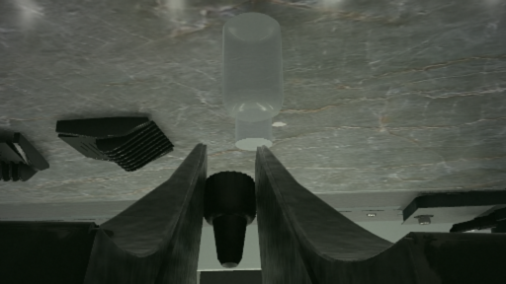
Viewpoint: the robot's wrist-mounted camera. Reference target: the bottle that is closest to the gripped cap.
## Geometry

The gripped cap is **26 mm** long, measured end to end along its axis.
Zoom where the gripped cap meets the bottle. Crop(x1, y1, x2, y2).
crop(110, 74, 320, 284)
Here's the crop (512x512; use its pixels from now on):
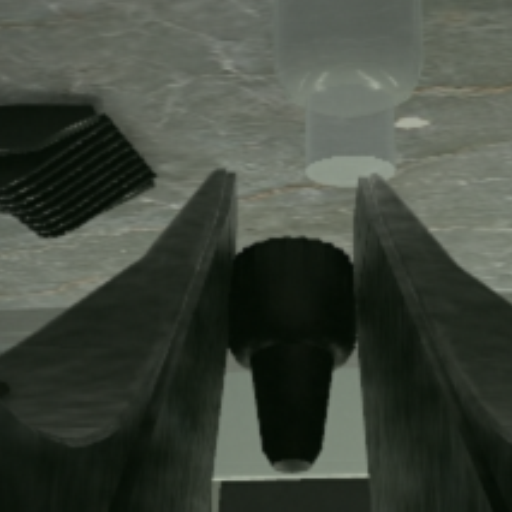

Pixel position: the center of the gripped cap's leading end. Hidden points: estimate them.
(292, 266)

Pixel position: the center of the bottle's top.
(350, 171)

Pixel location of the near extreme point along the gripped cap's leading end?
(290, 235)

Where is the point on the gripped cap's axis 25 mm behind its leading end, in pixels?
(292, 462)

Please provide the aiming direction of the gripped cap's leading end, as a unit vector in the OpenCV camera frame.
[-0.03, -0.83, 0.56]

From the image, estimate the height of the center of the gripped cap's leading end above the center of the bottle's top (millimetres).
13 mm

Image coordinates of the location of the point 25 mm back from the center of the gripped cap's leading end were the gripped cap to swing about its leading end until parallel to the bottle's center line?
(291, 473)

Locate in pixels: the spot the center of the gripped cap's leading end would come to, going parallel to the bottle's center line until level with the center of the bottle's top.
(292, 168)

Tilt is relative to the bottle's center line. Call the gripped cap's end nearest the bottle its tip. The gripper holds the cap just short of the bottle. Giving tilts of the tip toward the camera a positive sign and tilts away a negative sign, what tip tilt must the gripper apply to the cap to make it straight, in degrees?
+13°

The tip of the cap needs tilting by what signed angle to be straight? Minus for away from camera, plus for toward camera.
+13°

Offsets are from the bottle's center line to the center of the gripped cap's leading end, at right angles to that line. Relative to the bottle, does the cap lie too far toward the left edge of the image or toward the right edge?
It lies too far toward the left edge.

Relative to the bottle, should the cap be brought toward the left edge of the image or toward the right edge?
It should be brought toward the right edge.

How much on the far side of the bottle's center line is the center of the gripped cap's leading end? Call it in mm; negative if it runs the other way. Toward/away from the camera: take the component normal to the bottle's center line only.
-1

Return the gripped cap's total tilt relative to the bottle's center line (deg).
13°
